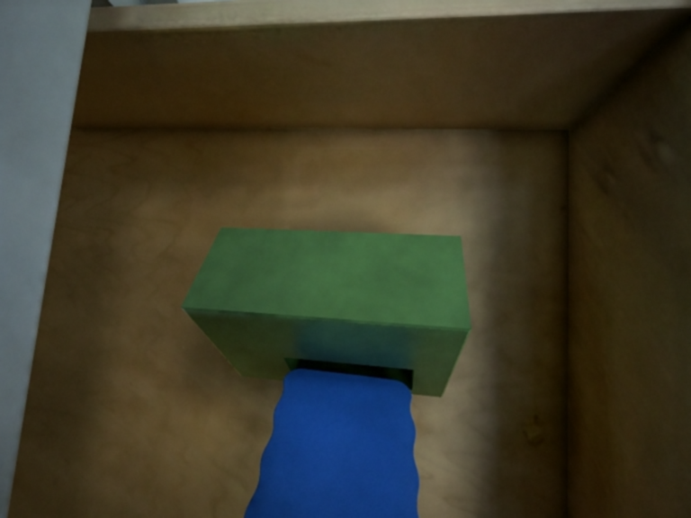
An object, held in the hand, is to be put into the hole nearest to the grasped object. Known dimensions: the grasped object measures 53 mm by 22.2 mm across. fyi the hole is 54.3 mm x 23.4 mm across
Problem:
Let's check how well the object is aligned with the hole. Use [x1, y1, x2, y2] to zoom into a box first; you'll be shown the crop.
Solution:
[190, 248, 460, 518]
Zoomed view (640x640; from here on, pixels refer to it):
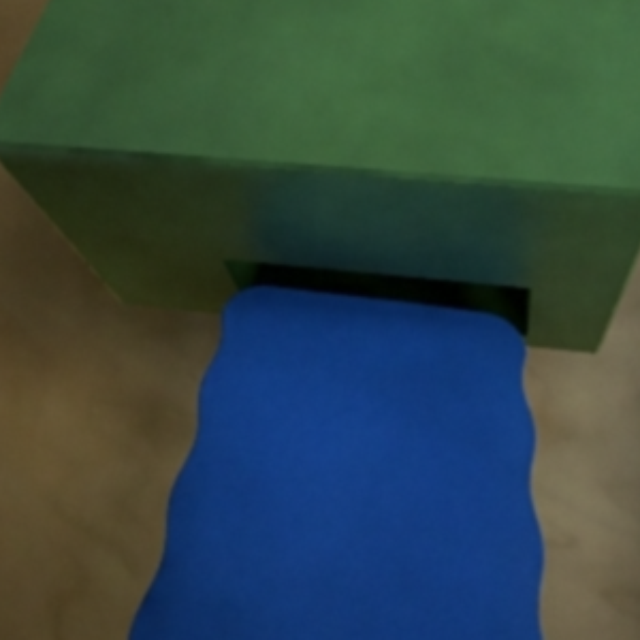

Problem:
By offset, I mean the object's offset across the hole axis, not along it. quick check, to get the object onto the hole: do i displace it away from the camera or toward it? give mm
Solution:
toward the camera, 5.6 mm

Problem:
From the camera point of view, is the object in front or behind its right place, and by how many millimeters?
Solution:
Behind, 5.6 mm
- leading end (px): (374, 334)
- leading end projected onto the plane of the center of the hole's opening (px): (377, 309)
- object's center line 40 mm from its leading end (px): (347, 580)

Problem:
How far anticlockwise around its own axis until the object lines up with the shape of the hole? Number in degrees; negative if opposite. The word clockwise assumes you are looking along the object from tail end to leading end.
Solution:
+7.1

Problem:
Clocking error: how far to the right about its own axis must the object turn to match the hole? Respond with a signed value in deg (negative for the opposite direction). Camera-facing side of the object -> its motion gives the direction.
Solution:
-7.1
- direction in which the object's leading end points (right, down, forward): [0.10, -0.55, 0.83]
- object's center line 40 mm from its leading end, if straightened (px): (341, 600)

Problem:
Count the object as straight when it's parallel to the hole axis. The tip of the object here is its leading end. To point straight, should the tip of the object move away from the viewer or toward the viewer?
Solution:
toward

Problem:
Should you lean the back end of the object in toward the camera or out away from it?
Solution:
away

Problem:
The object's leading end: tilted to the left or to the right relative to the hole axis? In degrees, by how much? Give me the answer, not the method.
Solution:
left, 0.7°
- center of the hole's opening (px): (379, 298)
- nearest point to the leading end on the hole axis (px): (376, 324)
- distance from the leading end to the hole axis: 5.6 mm
